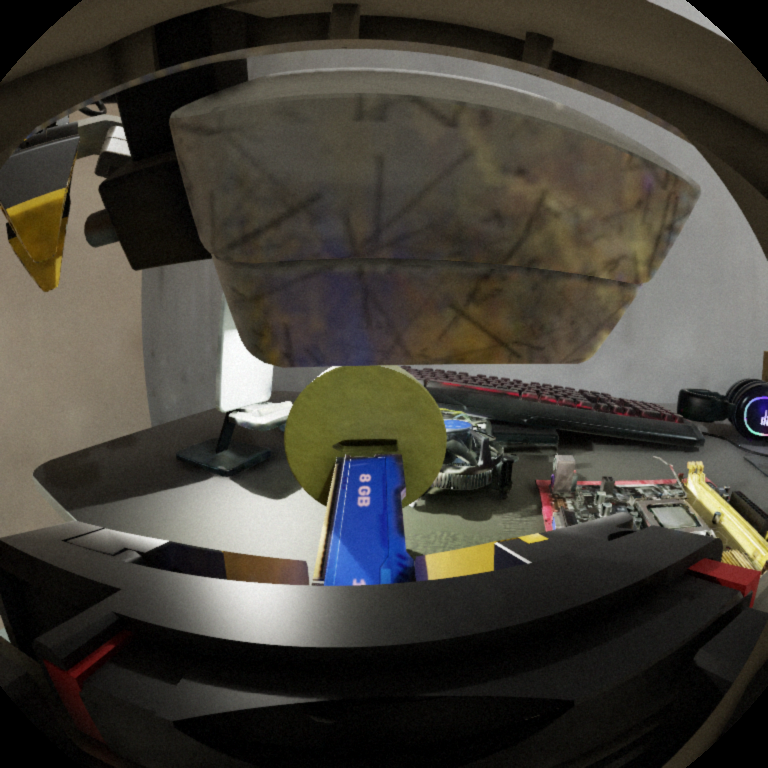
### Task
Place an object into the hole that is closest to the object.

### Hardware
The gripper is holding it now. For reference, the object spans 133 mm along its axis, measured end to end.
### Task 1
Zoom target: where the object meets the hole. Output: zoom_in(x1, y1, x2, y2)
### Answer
zoom_in(270, 430, 520, 680)
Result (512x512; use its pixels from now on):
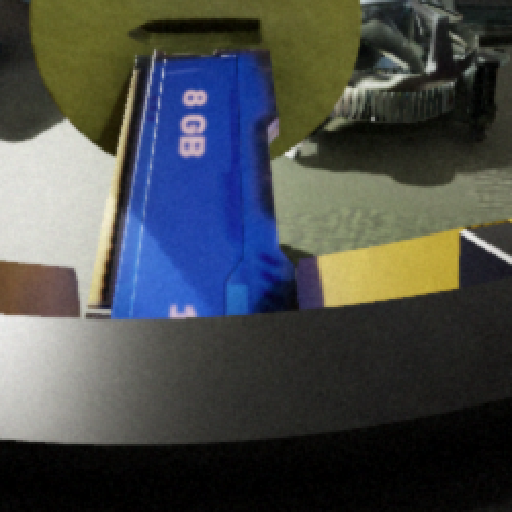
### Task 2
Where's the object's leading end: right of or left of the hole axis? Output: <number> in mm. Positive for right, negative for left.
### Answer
2.0
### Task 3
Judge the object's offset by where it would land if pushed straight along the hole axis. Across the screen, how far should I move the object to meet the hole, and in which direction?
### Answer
2.0 mm to the left
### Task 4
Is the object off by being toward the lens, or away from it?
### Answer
Away from the lens, 5.6 mm.
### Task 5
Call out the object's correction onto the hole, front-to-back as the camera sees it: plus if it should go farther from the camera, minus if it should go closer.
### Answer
-5.6 mm
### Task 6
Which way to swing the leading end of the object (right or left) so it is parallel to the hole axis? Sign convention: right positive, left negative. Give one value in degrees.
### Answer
-1
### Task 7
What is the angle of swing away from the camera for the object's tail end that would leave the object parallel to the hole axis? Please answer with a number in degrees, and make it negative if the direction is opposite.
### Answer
-10
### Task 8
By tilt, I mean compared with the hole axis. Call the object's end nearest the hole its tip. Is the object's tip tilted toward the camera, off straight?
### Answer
Yes.
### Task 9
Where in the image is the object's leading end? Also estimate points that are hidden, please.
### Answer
(202, 57)
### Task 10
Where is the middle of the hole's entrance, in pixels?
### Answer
(194, 33)
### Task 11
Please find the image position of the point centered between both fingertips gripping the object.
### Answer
(188, 307)
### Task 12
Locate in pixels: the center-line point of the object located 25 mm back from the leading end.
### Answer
(199, 117)
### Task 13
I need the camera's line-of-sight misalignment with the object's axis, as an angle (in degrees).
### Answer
32°
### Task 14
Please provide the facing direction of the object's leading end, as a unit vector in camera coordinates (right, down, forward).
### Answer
[-0.01, -0.33, 0.95]
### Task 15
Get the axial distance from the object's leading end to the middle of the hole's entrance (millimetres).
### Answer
2.3 mm
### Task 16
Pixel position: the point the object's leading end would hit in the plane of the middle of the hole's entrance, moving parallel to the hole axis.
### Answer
(202, 54)
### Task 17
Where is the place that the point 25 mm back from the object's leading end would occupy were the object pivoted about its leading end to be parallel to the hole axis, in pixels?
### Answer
(202, 99)
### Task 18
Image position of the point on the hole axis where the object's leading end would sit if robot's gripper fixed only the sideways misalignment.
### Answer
(194, 36)
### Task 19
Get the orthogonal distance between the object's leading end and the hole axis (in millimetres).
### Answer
6.0 mm
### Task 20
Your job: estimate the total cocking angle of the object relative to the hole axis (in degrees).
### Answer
10°
